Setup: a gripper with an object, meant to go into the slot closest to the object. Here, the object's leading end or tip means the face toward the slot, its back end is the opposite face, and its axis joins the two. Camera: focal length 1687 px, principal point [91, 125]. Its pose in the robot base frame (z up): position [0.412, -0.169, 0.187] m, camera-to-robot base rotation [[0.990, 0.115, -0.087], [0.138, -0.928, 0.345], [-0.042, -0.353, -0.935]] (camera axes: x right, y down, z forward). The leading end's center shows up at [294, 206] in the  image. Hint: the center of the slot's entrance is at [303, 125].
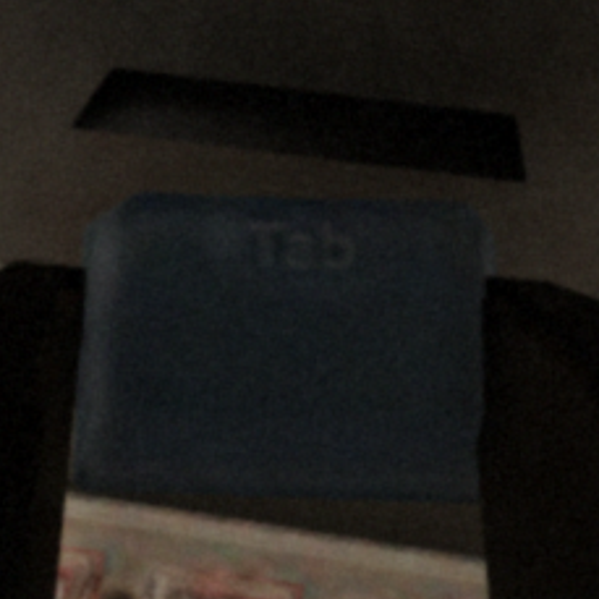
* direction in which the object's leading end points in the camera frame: [0.04, -0.93, 0.36]
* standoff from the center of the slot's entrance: 3.2 mm
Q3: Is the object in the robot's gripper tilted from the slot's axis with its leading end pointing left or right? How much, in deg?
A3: 6° left
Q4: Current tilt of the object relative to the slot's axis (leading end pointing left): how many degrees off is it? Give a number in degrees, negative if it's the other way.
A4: +6
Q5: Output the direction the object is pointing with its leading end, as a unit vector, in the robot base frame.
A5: [-0.10, 0.99, 0.00]
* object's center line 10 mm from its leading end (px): [294, 356]
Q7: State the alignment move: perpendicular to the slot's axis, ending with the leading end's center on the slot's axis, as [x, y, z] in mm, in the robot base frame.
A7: [-0.2, 0.0, 6.5]
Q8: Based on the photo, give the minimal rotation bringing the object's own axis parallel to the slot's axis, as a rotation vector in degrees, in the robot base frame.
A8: [0, 0, -6]
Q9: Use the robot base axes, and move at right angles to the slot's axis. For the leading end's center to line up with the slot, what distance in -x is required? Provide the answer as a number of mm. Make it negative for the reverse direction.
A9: +0.2
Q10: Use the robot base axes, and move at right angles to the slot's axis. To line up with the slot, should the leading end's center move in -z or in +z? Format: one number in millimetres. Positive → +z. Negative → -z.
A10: +6.5
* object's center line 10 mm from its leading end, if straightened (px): [278, 355]
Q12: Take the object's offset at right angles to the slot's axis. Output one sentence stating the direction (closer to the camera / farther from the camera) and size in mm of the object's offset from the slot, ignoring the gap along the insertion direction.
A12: The object is 6.5 mm farther from the camera.
